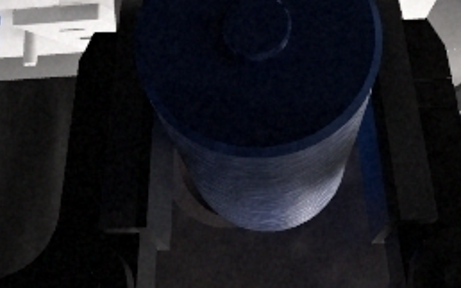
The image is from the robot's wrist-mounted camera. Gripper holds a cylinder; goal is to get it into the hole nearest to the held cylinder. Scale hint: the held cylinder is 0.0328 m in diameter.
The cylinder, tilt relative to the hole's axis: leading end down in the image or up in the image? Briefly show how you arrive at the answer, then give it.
Leading end at [266, 146]
50 mm back along its center line: [259, 56]
If it were straight, that would be at [218, 150]
The difference has a component of 94.9 px up in the image
At about 7.36 px/mm, that's 94.9 / 7.36 = 12.9 mm
Its back end leans asin(12.9 / 50) = 15° that way, so its leading end points down in the image
So: Down

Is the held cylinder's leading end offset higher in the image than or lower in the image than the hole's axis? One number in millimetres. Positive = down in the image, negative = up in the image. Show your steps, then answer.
Leading end at [266, 146], hole at [226, 151]
Gap along the axis ≈ 21.2 mm
Pushed straight in, it lands at [278, 145]
Its miss has a component of 6.9 px up in the image
Scale that way ≈ 4.4 px/mm
Offset = 6.9 / 4.4 = 1.6 mm
So: -1.6

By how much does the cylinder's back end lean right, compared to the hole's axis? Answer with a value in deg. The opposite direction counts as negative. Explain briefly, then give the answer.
Leading end at [266, 146]
50 mm back along its center line: [259, 56]
If it were straight, that would be at [218, 150]
The difference has a component of 38.2 px right
At about 7.01 px/mm, that's 38.2 / 7.01 = 5.4 mm
Its back end leans asin(5.4 / 50) = 6° that way, so its leading end points left
So: 6
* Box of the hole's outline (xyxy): [159, 80, 296, 227]
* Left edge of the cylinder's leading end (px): [188, 143]
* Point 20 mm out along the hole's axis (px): [208, 153]
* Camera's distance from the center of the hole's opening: 16.7 cm
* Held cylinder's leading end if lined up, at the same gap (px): [207, 153]
